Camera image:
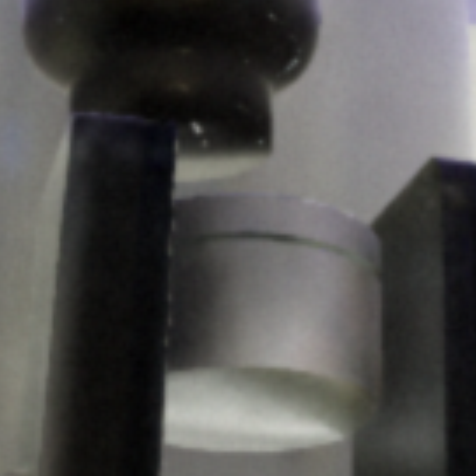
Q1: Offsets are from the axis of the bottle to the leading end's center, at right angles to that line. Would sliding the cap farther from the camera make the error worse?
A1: Yes
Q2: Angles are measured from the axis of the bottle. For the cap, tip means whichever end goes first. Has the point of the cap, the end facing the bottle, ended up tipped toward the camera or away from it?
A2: Away from it
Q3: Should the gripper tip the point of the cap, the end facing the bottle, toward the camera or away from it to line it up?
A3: Toward the camera
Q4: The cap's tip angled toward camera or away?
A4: away
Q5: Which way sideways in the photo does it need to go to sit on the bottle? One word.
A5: left
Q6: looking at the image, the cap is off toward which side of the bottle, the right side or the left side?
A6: the right side
